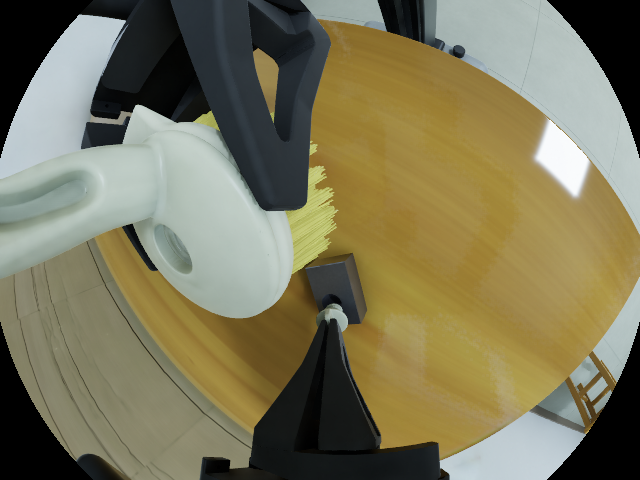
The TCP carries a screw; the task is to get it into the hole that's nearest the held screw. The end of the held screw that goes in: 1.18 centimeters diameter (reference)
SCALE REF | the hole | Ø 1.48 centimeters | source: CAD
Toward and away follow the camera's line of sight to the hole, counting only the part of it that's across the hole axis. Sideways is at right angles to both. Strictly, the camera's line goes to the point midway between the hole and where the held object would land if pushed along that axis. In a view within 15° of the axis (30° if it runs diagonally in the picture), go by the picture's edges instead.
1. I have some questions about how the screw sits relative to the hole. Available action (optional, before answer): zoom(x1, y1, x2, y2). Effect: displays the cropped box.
zoom(290, 270, 390, 370)
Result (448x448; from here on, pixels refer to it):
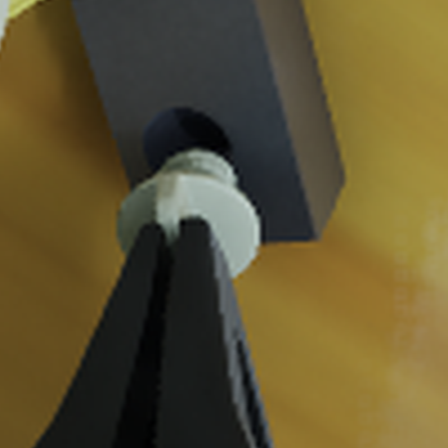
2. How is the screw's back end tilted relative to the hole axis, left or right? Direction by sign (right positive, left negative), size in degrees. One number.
13.4
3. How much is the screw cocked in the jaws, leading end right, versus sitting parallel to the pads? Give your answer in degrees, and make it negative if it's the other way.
-1.0
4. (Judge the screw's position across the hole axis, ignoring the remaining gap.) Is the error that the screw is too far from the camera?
Yes
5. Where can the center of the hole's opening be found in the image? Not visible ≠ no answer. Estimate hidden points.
(186, 150)
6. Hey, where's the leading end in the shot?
(198, 176)
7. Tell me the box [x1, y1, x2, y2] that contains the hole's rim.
[142, 107, 232, 191]
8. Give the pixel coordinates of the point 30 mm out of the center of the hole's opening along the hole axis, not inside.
(106, 255)
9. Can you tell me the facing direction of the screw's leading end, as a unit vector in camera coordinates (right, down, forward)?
[0.14, -0.26, 0.96]
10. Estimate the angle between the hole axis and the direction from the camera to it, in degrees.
35.4
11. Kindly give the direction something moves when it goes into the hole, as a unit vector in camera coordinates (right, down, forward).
[0.39, -0.22, 0.89]
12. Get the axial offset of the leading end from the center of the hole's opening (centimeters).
0.16
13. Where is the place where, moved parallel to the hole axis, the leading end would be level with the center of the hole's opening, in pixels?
(201, 171)
